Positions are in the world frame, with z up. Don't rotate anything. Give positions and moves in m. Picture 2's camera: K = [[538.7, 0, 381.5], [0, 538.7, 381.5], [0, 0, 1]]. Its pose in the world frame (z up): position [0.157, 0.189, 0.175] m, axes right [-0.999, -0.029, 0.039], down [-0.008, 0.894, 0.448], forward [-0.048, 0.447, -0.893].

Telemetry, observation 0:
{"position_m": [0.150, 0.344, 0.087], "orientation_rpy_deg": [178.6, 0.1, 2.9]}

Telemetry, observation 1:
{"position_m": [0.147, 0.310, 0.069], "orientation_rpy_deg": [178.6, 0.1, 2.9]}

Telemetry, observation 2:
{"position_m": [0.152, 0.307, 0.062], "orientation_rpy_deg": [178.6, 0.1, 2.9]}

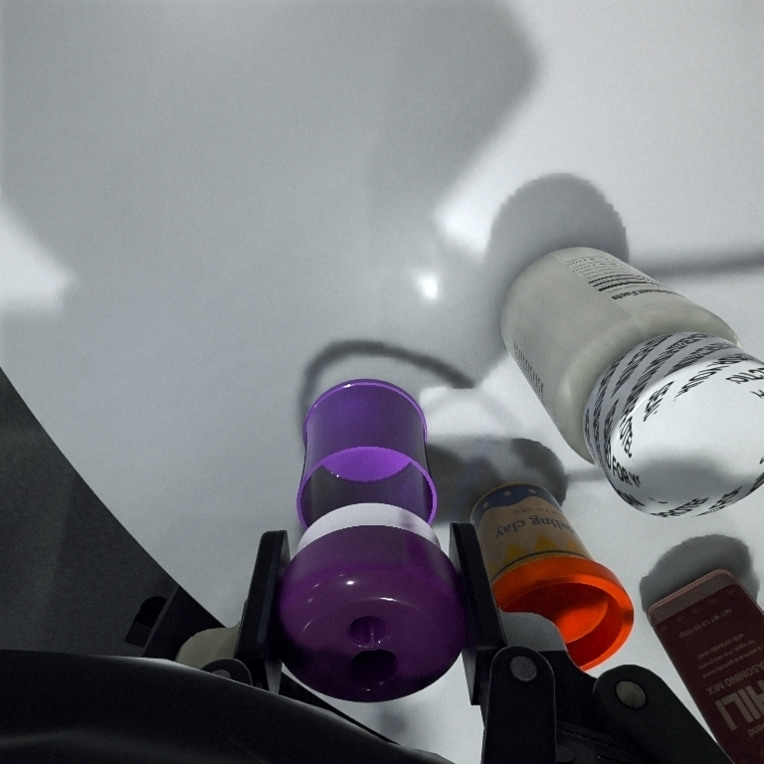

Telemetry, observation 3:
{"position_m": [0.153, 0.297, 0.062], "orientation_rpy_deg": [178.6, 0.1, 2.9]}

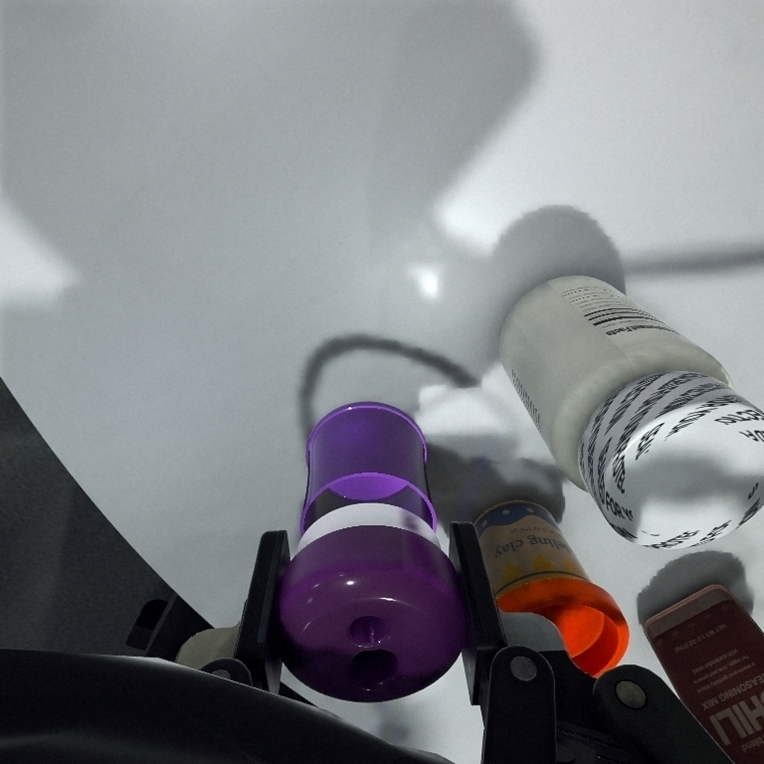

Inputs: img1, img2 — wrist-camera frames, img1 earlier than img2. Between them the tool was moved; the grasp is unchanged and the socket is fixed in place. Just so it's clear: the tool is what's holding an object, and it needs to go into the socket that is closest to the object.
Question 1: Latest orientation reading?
[178.6, 0.1, 2.9]
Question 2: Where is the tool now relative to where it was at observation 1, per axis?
[0.006, -0.013, -0.007]
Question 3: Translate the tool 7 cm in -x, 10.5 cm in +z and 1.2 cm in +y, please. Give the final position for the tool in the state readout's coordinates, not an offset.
[0.083, 0.309, 0.167]
